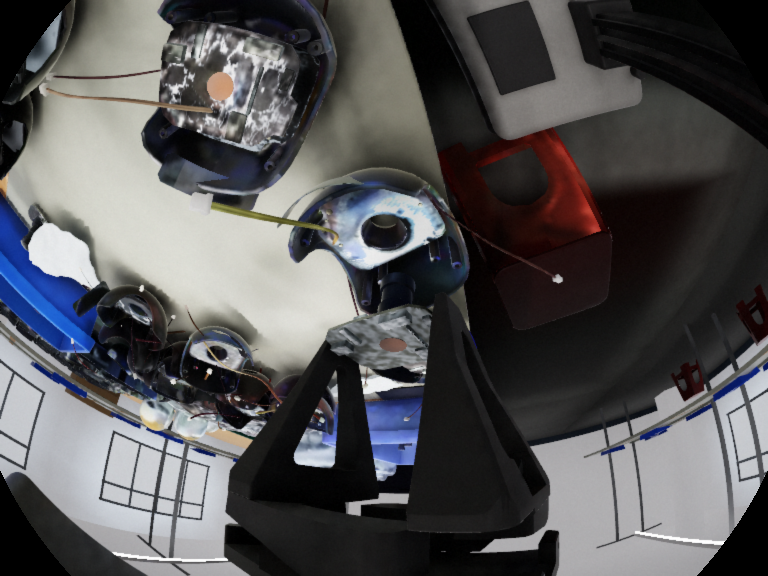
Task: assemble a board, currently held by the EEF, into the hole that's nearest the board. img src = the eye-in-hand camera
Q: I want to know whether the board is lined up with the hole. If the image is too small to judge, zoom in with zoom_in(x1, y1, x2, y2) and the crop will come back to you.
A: zoom_in(290, 170, 490, 370)
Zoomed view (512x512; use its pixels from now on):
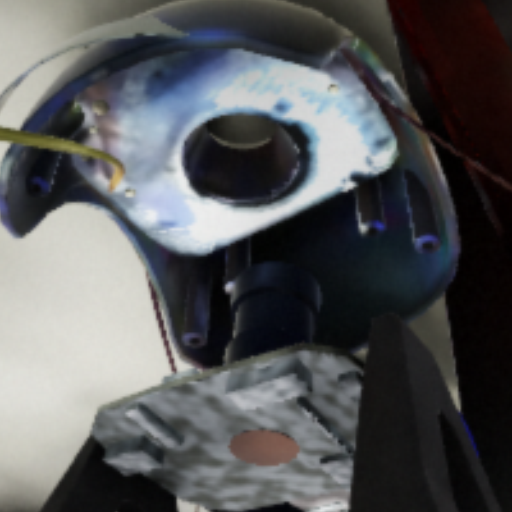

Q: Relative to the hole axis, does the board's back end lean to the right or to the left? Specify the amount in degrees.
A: left, 3.1°

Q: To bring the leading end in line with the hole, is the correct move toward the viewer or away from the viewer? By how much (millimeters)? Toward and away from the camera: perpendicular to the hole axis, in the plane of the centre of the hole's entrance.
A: toward, 7.7 mm

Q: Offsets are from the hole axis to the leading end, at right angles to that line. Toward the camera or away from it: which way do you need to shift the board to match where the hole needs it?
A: Toward

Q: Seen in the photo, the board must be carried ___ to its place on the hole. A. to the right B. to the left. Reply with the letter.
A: B

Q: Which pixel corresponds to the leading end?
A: [276, 290]

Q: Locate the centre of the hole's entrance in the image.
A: [239, 161]

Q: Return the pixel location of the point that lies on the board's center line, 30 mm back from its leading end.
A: [265, 429]

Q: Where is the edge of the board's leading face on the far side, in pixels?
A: [275, 318]

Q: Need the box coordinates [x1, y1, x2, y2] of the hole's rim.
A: [180, 114, 299, 204]

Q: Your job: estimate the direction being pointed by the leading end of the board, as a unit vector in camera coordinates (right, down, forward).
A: [0.09, -0.75, 0.65]

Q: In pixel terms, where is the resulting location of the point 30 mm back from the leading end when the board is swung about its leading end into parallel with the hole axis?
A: [275, 433]

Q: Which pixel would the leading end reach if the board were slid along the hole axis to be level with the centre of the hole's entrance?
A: [277, 190]
